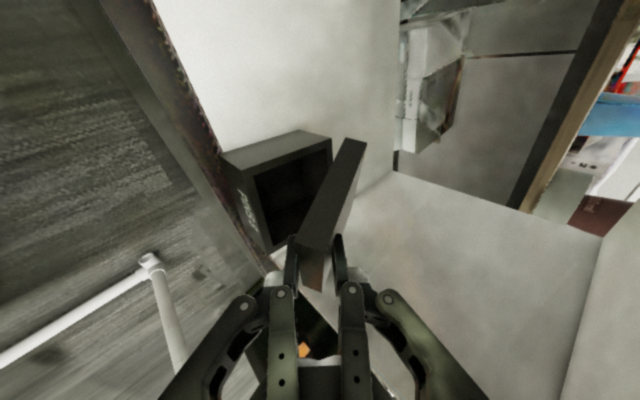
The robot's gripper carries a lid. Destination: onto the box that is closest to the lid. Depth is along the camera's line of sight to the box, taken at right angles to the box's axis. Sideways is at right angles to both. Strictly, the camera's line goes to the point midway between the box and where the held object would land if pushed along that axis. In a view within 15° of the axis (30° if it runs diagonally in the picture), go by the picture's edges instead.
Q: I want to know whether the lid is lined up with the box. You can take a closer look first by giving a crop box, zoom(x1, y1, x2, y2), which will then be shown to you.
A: zoom(190, 100, 440, 350)
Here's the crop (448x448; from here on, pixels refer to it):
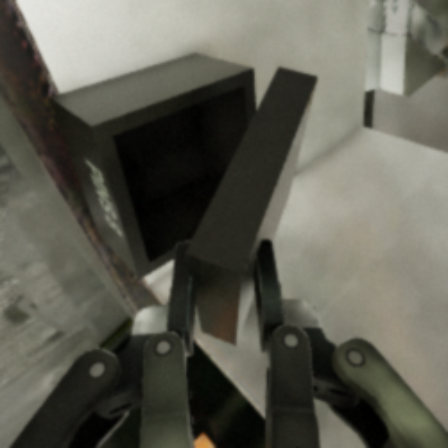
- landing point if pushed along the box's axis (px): (186, 175)
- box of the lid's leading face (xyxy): [184, 65, 278, 332]
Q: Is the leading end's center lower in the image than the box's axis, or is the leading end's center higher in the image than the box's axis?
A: lower
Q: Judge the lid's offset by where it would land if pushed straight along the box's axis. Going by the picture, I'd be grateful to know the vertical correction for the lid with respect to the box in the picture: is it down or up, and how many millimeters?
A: Up, 3.3 mm
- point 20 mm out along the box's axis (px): (217, 188)
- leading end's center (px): (237, 208)
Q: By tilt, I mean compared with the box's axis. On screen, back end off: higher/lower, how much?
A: Higher, 14°
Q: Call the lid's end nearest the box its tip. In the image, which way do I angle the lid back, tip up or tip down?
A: Tip up
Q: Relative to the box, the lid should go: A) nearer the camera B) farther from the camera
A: B
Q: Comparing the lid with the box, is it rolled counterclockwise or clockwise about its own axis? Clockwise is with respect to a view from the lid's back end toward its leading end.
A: counterclockwise
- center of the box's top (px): (196, 175)
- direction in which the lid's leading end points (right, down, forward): [-0.93, -0.30, 0.20]
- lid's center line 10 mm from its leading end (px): (256, 215)
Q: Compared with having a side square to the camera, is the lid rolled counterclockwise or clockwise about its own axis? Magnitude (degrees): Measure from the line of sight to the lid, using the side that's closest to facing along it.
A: 29° clockwise
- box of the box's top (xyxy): [90, 66, 262, 281]
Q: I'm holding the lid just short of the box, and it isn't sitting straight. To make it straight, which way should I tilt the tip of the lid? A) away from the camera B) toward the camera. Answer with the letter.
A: A
